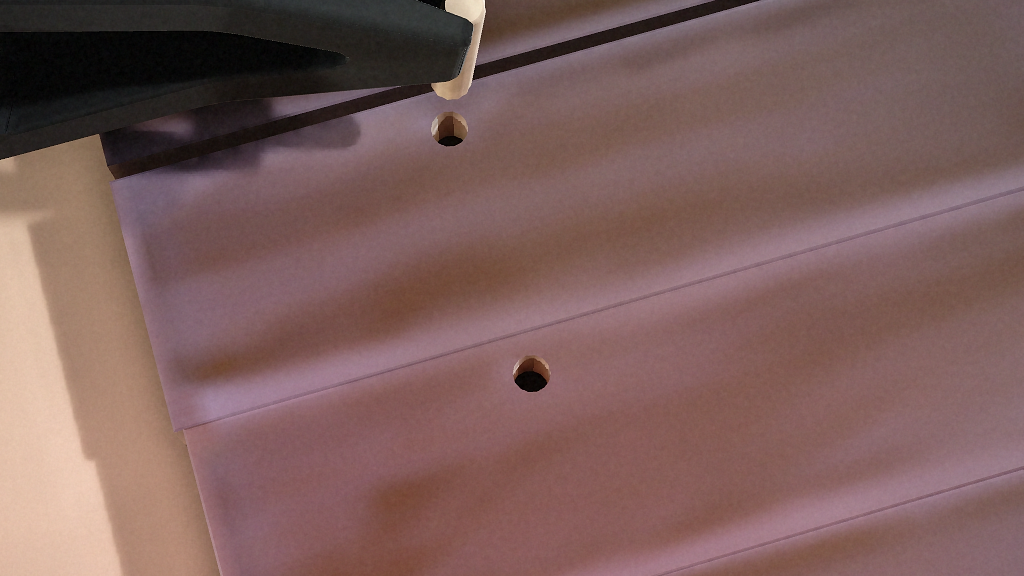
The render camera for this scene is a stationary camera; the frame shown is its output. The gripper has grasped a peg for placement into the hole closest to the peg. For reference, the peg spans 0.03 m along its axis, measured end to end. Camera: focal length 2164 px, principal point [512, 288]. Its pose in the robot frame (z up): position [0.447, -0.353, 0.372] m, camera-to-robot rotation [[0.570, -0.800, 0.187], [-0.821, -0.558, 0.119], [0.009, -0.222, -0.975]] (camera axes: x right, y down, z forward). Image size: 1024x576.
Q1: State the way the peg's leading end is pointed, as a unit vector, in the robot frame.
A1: [-0.05, 0.06, -1.00]
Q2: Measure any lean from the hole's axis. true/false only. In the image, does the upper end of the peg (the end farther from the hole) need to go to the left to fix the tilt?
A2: true
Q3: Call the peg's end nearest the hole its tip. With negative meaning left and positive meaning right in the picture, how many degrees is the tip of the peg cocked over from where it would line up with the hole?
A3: -4°
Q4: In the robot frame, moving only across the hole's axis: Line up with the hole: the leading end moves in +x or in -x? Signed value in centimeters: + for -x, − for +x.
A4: 0.0
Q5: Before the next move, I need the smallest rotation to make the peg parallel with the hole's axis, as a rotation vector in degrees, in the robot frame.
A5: [-3, -3, 0]
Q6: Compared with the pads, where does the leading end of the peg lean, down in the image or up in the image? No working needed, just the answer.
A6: Up
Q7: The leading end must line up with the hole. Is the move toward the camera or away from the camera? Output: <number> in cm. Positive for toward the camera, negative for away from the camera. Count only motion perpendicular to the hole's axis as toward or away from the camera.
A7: 0.0
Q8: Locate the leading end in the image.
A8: [450, 82]
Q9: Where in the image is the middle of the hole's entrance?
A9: [449, 129]
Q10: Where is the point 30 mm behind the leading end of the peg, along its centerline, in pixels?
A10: [463, 5]
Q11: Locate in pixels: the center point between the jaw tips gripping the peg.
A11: [472, 26]
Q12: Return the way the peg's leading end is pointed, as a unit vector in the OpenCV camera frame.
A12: [-0.08, 0.23, 0.97]
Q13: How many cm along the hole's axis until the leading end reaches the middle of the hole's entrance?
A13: 2.2 cm
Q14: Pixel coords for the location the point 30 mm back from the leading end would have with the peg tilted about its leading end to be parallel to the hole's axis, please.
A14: [446, 6]
